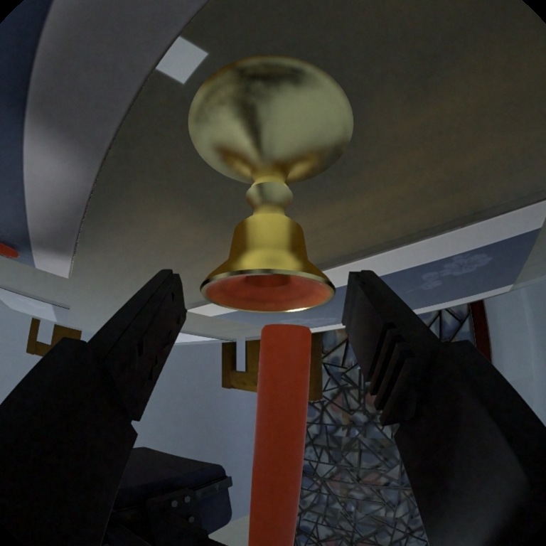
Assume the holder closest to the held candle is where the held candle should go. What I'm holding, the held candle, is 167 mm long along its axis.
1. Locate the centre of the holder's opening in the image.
[267, 297]
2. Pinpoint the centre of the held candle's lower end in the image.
[286, 327]
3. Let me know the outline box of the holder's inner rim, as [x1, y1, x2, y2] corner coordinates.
[208, 276, 327, 311]
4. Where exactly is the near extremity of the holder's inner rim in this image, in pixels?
[265, 276]
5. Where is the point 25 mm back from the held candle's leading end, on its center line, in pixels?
[280, 433]
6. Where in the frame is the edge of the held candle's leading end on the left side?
[261, 326]
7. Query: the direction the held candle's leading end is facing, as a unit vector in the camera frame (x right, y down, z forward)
[0.06, -0.94, 0.34]
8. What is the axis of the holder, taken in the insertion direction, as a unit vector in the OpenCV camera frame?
[0.01, -0.93, 0.37]
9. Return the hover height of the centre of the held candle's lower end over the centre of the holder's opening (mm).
9
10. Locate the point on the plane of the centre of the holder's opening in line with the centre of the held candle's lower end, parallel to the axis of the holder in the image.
[286, 291]
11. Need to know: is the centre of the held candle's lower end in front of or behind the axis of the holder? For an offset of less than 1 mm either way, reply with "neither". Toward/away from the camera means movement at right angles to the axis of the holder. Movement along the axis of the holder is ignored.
in front
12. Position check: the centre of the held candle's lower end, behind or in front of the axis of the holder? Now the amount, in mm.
5 mm in front
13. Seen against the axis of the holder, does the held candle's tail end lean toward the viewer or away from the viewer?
away
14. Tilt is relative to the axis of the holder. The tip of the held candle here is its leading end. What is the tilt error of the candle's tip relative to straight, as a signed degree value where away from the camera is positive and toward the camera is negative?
-2°
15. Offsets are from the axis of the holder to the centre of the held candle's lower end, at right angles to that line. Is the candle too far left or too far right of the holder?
right
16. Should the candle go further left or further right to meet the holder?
left
